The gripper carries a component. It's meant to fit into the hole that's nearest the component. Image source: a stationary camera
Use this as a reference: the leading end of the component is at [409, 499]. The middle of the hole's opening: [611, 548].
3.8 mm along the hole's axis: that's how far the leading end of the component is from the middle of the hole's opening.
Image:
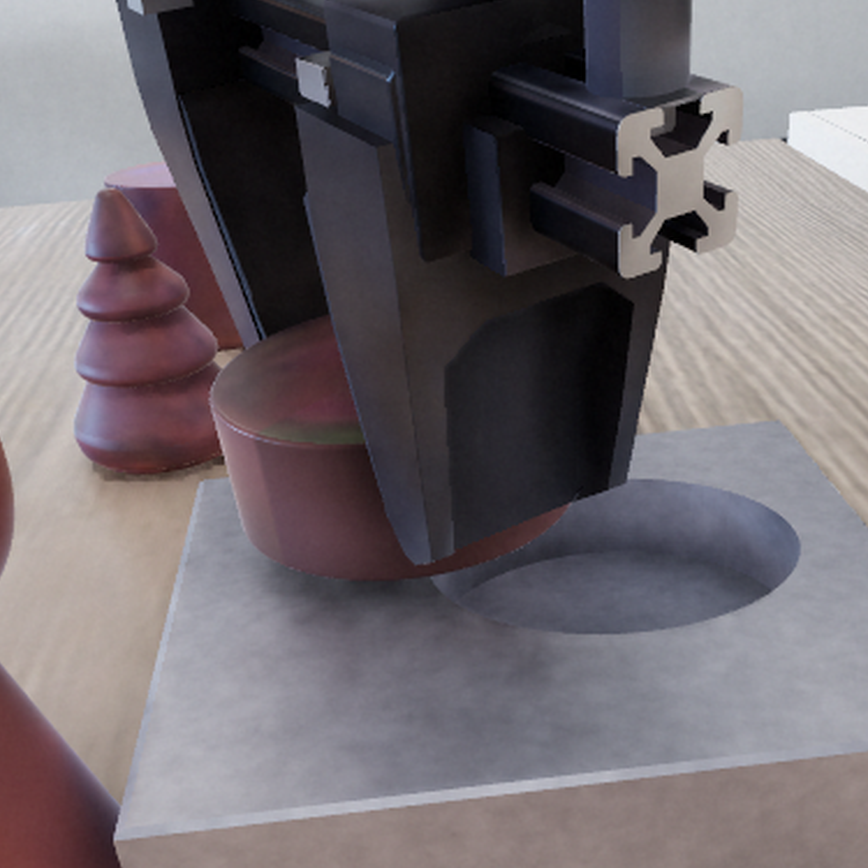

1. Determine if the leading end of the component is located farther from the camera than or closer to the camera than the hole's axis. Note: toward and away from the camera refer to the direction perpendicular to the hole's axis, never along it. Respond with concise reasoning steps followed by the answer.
Bottom at [409, 499], hole at [611, 548]
Gap along the axis ≈ 3.8 mm
Pushed straight in, it lands at [413, 527]
Its miss has a component of 33.0 px farther from the camera
Scale that way ≈ 4.0 px/mm
Offset = 33.0 / 4.0 = 8.2 mm
So: Farther

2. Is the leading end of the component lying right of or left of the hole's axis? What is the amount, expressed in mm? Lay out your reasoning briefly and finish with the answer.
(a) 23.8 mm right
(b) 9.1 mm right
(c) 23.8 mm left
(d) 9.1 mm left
Bottom at [409, 499], hole at [611, 548]
Gap along the axis ≈ 3.8 mm
Pushed straight in, it lands at [413, 527]
Its miss has a component of 197.2 px left
Scale that way ≈ 8.3 px/mm
Offset = 197.2 / 8.3 = 23.8 mm
So: c

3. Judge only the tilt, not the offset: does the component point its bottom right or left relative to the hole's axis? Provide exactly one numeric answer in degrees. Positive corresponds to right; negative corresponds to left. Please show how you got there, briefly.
Bottom at [409, 499]
10 mm back along its center line: [398, 428]
If it were straight, that would be at [401, 423]
The difference has a component of 2.7 px left
At about 8.54 px/mm, that's 2.7 / 8.54 = 0.3 mm
Its tail end leans asin(0.3 / 10) = 2° that way, so its bottom points right
So: +2

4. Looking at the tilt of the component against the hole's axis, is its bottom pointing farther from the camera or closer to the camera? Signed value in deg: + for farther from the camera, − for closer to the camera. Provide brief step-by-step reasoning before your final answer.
If it were straight, the component would be seen about 64° from end-on
It's seen about 57° from end-on
Its tail end leans 64 - 57 = 7° closer to the camera, so its bottom points farther from the camera
So: +7

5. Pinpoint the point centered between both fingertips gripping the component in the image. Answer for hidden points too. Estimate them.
[417, 441]

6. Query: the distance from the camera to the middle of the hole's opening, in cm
13.7 cm

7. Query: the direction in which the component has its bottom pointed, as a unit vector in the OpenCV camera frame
[0.10, 0.76, 0.64]

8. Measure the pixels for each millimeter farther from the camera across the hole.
4.3

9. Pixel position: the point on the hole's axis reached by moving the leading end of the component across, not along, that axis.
[611, 519]

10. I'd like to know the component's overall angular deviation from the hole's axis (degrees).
7°
